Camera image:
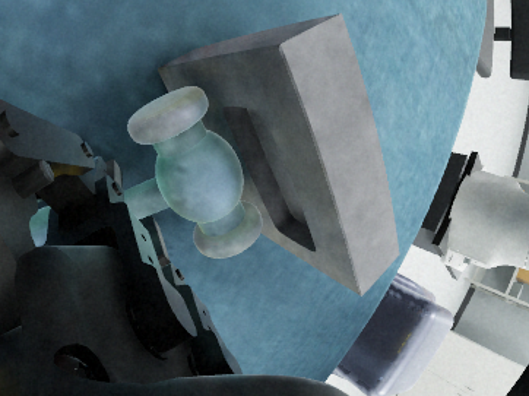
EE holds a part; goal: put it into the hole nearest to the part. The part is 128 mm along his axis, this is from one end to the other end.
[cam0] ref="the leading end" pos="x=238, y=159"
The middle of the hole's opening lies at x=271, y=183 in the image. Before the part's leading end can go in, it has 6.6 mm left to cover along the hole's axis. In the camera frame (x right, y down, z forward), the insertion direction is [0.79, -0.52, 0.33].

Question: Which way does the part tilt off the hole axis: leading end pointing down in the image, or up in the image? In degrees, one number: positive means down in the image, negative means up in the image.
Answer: 12
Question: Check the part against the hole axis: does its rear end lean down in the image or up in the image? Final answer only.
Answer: up
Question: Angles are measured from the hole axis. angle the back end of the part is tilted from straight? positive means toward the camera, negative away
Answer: -21°
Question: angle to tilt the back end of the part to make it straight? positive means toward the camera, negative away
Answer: +21°
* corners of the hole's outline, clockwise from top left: x=217, y=105, x=263, y=109, x=320, y=256, x=275, y=230
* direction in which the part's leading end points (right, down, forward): [0.91, -0.40, -0.07]
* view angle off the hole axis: 68 degrees
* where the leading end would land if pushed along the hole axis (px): x=250, y=151
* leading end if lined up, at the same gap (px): x=259, y=191
